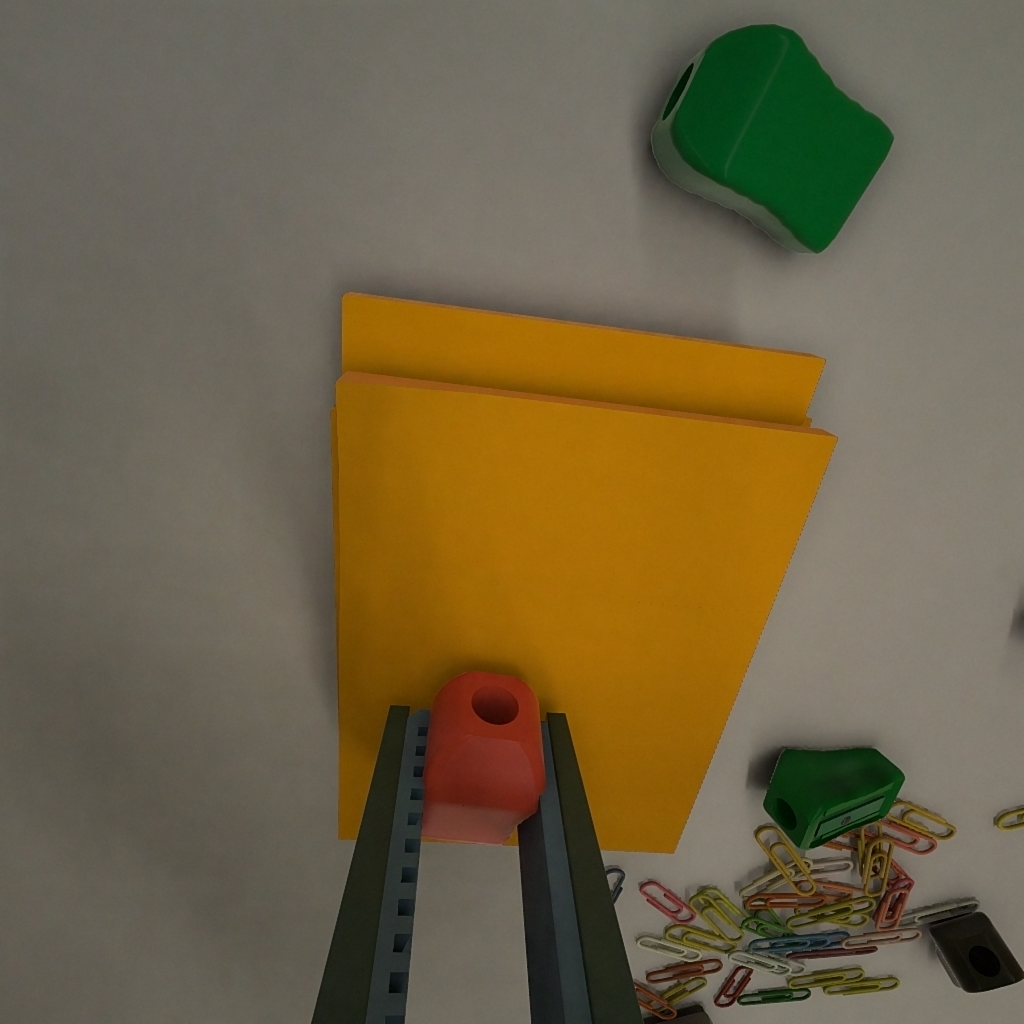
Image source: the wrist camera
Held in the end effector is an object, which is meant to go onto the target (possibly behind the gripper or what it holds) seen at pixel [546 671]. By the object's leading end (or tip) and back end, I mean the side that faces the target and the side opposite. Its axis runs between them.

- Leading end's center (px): (475, 738)
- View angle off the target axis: 42 degrees
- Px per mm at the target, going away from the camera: 4.2
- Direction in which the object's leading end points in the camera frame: [-0.03, -0.50, 0.86]
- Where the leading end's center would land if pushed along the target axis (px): (475, 723)
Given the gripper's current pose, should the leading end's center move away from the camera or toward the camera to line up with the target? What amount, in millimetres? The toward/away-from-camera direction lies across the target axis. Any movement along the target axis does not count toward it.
Toward, 12.1 mm
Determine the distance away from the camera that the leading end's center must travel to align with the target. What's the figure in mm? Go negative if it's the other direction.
-12.1
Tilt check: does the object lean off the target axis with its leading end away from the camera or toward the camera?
Toward
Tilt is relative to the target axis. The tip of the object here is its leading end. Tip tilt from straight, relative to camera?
4° toward the camera.
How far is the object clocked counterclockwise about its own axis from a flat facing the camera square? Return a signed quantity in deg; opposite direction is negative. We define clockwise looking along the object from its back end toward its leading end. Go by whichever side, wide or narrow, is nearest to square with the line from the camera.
-10
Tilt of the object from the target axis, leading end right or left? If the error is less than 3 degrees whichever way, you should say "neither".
neither
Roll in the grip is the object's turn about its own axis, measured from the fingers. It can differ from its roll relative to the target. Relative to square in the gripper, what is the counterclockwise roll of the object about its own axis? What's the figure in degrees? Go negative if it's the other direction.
-6
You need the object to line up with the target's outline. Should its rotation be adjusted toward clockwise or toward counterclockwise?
It should be adjusted toward counterclockwise.
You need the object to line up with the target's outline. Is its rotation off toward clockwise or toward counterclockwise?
It's off toward clockwise.
